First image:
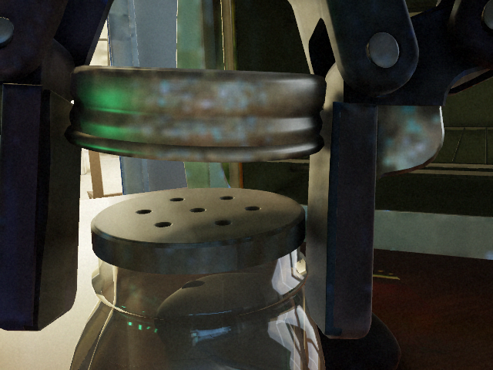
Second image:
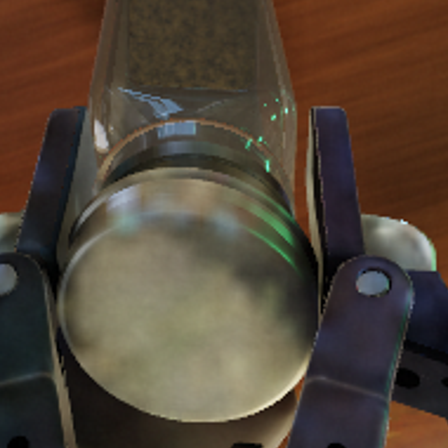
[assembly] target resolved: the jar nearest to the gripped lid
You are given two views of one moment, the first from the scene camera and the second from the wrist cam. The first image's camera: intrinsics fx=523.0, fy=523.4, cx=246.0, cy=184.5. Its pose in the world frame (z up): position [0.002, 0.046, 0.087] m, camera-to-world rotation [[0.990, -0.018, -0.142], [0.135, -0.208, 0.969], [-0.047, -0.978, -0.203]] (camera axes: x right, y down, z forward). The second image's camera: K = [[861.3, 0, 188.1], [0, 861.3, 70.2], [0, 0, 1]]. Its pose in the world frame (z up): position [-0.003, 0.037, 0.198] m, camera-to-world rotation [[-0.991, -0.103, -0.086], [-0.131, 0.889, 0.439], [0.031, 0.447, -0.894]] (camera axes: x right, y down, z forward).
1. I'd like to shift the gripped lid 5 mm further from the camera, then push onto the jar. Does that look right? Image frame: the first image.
Not yet. Tilt the gripped lid's tail end 5 degrees to the left, pivoting on its leading end. Then make that move, and slide it straight on.

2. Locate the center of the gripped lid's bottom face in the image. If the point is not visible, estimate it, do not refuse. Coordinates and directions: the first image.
(195, 138)

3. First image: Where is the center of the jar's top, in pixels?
(198, 209)

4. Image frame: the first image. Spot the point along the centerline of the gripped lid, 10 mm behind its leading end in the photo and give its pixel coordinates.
(196, 82)

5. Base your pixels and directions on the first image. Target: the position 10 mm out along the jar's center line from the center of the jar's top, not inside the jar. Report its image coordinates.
(195, 158)

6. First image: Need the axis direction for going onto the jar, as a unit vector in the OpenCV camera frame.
[0.05, 0.98, 0.20]

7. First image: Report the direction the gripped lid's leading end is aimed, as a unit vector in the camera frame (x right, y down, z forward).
[-0.04, 0.97, 0.22]

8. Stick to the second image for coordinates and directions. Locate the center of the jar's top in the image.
(194, 248)

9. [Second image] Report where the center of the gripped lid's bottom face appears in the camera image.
(193, 277)

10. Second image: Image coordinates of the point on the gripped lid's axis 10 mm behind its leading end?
(190, 316)

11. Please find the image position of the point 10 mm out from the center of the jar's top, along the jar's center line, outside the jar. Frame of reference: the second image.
(196, 282)

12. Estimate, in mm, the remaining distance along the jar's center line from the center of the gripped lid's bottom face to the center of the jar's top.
14 mm

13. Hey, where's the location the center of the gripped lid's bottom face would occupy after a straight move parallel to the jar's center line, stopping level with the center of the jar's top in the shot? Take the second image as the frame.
(190, 229)

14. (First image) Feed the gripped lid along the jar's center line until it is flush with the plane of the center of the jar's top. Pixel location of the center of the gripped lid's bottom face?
(200, 215)

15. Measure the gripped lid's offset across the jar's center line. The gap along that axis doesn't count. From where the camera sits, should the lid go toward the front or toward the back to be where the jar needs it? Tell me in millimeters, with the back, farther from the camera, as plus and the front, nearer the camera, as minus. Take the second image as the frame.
+5 mm

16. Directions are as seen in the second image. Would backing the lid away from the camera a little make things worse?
No
